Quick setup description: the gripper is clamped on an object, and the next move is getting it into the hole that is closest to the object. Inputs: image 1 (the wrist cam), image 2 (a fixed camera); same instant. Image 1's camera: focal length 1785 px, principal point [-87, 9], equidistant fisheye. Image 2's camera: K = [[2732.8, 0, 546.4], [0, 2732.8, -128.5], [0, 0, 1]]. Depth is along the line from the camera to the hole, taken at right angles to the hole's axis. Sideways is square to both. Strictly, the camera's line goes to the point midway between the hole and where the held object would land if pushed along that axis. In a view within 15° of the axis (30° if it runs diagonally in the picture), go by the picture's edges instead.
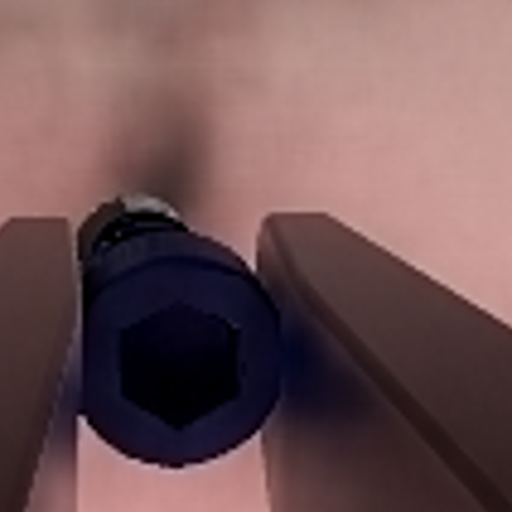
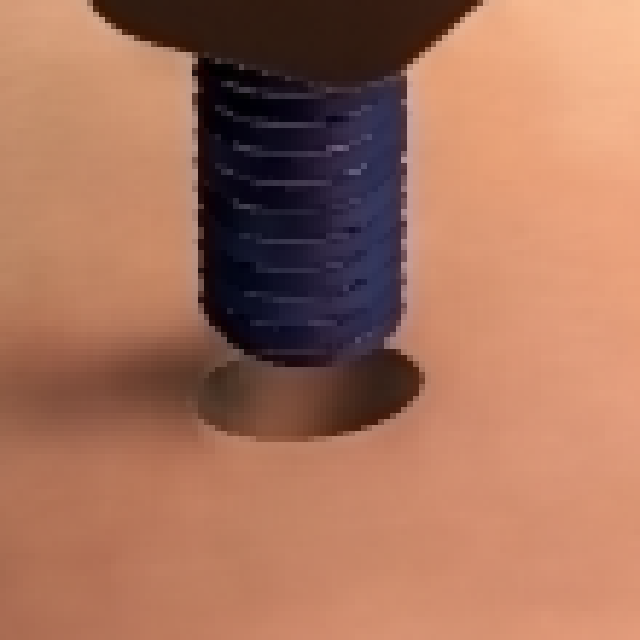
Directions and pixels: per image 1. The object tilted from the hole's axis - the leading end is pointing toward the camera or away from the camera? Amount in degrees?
Away, 10°
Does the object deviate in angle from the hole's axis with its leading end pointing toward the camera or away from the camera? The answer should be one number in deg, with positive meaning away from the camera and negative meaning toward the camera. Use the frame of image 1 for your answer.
+10
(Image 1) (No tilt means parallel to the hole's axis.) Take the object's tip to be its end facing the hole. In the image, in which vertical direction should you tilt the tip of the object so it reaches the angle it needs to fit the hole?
Down
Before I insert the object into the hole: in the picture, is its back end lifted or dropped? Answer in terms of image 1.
Dropped
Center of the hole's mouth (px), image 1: [132, 256]
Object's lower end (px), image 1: [143, 263]
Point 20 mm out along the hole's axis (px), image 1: [223, 292]
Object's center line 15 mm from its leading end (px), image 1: [160, 310]
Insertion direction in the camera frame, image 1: [-0.17, 0.02, 0.99]
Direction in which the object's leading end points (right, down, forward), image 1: [0.06, -0.06, 1.00]
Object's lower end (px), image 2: [302, 307]
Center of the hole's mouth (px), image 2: [307, 385]
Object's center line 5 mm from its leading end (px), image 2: [301, 203]
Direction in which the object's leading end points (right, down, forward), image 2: [-0.04, 0.88, 0.47]
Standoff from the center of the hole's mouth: 3.4 mm
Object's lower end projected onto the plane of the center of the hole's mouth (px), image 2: [309, 386]
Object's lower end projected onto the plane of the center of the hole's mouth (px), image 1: [130, 257]
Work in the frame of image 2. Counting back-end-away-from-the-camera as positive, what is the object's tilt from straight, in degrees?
-13 degrees
